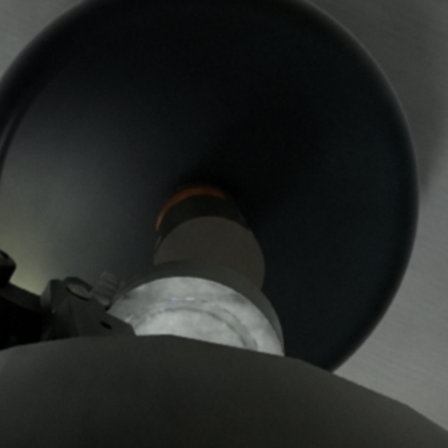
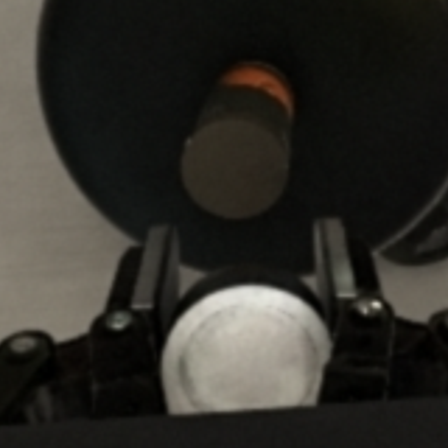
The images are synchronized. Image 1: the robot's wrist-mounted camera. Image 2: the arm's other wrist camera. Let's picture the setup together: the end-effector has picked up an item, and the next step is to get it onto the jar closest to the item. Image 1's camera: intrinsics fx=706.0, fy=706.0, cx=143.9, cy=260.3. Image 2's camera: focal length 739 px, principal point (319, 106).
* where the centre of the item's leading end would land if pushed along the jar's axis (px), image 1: (184, 243)
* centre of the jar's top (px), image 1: (208, 271)
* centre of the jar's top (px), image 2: (234, 170)
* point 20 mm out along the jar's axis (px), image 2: (229, 191)
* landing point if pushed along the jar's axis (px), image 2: (268, 180)
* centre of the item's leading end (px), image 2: (249, 339)
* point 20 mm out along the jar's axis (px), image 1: (211, 287)
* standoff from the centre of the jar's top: 100.6 mm
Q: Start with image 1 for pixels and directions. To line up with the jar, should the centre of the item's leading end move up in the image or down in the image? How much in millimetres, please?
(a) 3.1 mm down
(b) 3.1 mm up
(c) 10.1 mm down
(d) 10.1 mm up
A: c
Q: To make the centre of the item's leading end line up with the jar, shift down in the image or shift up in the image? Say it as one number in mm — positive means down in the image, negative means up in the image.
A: +10.1
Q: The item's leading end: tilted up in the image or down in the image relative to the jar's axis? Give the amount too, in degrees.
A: up, 2 deg
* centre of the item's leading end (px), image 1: (190, 347)
